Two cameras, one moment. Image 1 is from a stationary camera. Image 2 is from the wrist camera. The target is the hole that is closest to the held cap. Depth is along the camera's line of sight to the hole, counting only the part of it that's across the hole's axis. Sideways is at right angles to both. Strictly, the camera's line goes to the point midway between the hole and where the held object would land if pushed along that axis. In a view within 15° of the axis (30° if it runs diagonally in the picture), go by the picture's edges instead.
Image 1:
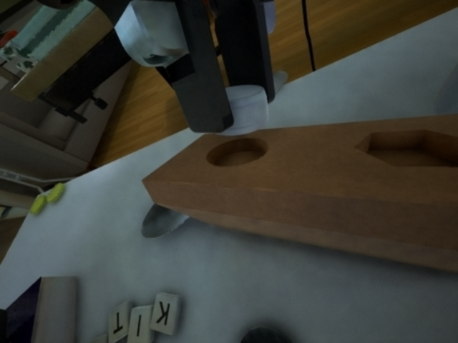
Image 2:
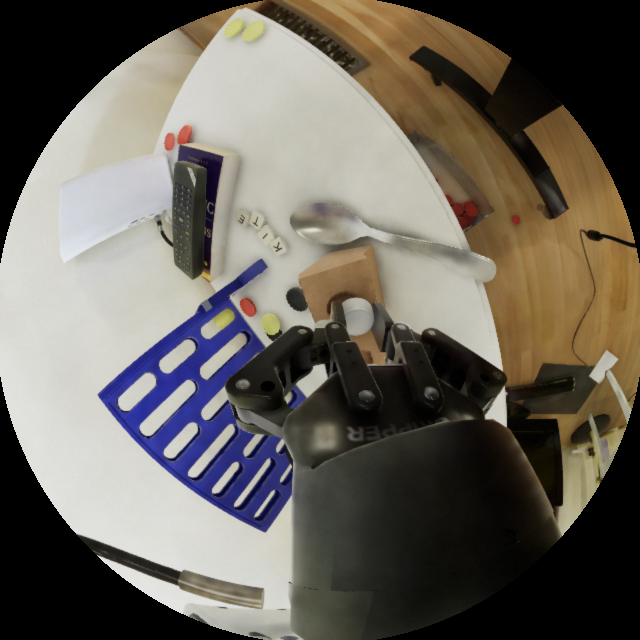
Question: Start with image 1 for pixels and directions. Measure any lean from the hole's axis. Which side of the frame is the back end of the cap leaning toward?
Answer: Right

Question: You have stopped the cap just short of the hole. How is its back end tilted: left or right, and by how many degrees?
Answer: Right, 4°

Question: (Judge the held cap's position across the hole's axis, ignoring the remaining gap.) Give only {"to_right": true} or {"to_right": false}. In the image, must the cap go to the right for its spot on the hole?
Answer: {"to_right": false}

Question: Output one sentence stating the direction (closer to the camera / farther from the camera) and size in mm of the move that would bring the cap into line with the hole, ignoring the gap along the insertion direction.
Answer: Move it 5.5 mm closer to the camera.

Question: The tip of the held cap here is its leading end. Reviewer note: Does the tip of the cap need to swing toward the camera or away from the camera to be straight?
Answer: The tip needs to swing 7° toward the camera.

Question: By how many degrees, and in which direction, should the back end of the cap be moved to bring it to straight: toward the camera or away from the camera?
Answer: 7°, away from the camera
